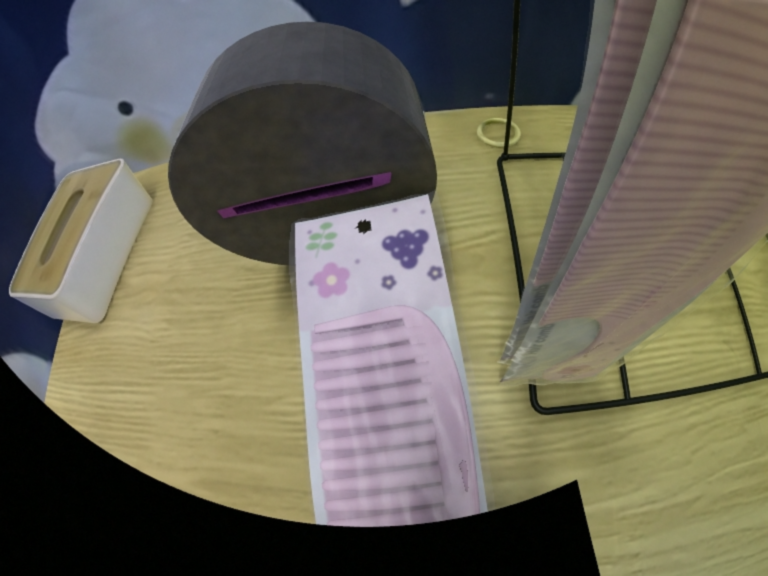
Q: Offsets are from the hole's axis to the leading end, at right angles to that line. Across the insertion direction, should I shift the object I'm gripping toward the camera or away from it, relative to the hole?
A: I should shift it away from the camera.
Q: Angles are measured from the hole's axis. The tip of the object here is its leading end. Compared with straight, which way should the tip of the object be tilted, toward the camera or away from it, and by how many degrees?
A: Away from the camera, 3°
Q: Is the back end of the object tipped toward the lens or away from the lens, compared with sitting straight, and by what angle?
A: Away from the lens, 3°
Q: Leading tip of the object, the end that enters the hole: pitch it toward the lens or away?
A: Away
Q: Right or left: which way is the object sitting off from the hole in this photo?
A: right
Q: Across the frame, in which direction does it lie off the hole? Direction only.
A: right
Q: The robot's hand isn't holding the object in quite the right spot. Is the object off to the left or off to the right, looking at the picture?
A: It's off to the right.
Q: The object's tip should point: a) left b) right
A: b
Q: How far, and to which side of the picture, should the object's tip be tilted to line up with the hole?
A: 3° to the right
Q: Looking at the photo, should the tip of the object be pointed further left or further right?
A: It should be pointed further right.
